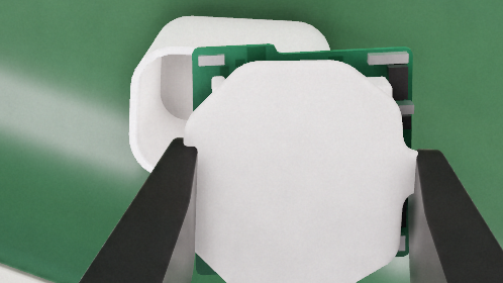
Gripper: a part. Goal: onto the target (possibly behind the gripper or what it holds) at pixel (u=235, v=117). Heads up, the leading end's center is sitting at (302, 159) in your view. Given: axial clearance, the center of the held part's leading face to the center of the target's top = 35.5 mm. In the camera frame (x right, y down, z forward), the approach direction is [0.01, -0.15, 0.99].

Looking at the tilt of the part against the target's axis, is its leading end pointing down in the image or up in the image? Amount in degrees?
0°
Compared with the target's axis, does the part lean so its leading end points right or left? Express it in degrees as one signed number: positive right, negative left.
0
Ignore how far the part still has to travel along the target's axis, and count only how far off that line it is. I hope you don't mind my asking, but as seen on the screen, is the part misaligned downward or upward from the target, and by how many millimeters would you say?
Upward, 1.9 mm
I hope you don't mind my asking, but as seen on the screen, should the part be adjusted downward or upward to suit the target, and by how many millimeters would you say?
Downward, 1.9 mm
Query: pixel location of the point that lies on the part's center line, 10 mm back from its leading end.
(304, 178)
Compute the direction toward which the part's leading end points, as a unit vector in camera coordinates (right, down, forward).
[0.01, -0.15, 0.99]
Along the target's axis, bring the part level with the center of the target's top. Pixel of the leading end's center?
(296, 107)
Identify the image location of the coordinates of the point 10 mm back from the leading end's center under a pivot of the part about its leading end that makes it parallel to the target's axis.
(304, 178)
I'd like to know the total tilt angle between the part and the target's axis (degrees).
0
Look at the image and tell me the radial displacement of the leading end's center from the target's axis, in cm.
1.24
